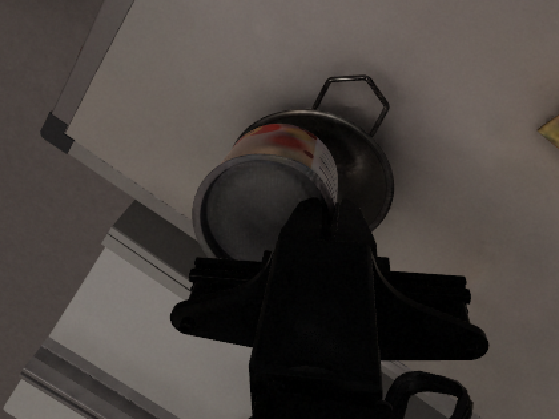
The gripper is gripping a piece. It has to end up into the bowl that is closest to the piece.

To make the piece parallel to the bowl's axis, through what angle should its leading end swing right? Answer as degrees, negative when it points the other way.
0
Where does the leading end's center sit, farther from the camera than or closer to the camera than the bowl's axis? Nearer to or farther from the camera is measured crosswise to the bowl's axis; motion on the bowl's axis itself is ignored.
closer
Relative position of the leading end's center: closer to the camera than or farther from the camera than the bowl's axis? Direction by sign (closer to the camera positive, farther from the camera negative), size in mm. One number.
8
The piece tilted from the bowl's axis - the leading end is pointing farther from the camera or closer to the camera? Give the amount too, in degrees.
farther, 12°
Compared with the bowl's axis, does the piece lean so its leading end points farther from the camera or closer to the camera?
farther
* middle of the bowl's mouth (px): (307, 186)
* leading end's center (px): (281, 177)
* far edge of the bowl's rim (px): (289, 241)
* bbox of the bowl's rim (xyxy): [233, 117, 386, 245]
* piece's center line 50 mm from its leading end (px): (266, 217)
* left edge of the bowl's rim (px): (233, 163)
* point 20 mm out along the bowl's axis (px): (301, 206)
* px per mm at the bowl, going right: 1.7
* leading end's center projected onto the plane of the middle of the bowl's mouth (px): (284, 167)
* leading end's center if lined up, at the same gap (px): (304, 196)
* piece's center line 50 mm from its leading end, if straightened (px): (260, 235)
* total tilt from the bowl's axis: 12°
